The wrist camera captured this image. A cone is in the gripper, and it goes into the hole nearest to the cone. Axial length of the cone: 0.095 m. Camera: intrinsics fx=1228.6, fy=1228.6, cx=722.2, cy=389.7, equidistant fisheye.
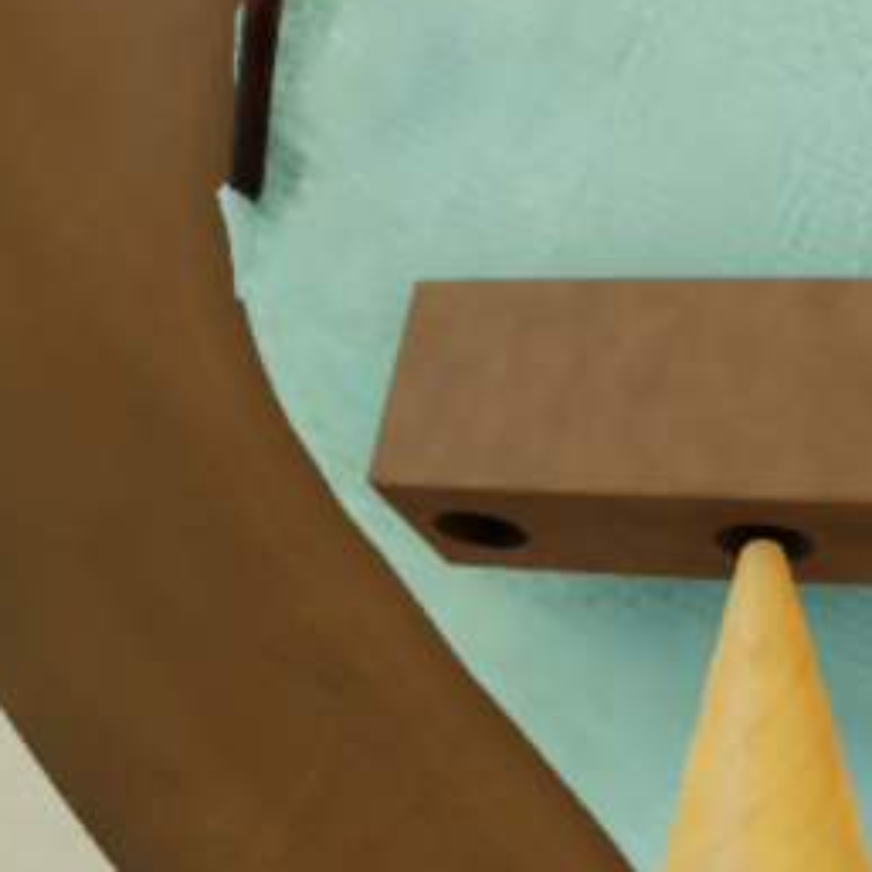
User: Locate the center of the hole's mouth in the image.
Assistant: [764, 543]
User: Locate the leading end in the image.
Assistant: [762, 541]
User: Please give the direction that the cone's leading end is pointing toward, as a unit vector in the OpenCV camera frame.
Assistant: [0.00, -0.86, 0.51]
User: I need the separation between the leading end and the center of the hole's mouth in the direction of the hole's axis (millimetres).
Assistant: 2.6
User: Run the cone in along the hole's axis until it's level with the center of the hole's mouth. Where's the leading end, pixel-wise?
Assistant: [764, 523]
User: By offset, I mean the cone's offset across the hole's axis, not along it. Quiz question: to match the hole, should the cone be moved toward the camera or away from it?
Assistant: Away from it
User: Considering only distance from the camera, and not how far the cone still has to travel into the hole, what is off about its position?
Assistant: It is too close to the camera
